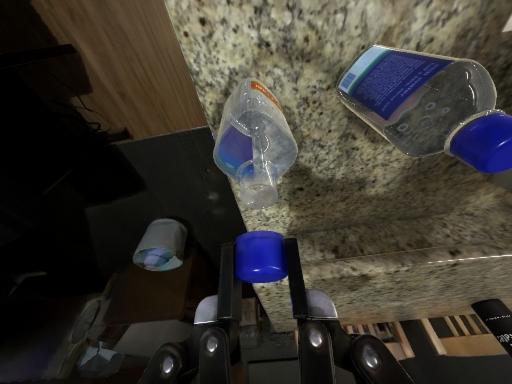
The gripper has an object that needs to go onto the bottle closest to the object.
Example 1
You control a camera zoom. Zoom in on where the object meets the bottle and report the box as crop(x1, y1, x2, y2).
crop(190, 170, 330, 310)
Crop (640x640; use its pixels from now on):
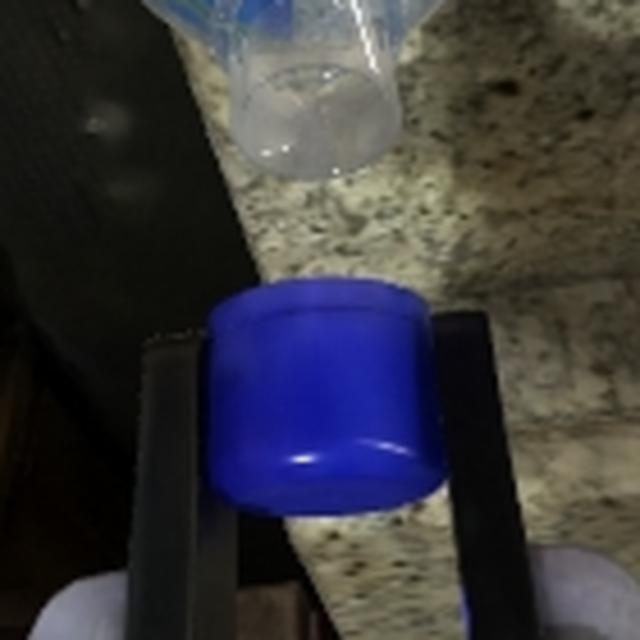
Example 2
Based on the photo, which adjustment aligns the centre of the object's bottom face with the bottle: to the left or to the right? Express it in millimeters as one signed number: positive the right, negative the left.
1.7
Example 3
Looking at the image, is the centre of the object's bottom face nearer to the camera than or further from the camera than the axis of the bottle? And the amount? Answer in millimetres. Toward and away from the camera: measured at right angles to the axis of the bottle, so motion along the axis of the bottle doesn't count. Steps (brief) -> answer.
Leading end at (319, 321), bottle at (316, 123)
Gap along the axis ≈ 24.0 mm
Pushed straight on, it lands at (309, 187)
Its miss has a component of 63.8 px further from the camera
Scale that way ≈ 4.54 px/mm
Offset = 63.8 / 4.54 = 14.1 mm
Answer: Further, 14.1 mm
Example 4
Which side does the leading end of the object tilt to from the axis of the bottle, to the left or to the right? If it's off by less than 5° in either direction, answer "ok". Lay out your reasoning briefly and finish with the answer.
Leading end at (319, 321)
20 mm back along its center line: (328, 479)
If it were straight, that would be at (329, 468)
The difference has a component of 2.3 px to the left
At about 8.32 px/mm, that's 2.3 / 8.32 = 0.3 mm
Its rear end leans asin(0.3 / 20) = 1° that way, so its leading end points to the right
Answer: ok
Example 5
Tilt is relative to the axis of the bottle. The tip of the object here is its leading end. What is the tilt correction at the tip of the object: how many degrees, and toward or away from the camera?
12° away from the camera
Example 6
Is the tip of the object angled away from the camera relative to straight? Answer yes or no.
no
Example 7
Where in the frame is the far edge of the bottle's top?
(320, 181)
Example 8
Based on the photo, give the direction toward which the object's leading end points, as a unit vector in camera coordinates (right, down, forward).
[-0.04, -0.81, 0.58]
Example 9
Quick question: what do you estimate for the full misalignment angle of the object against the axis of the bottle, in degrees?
12°
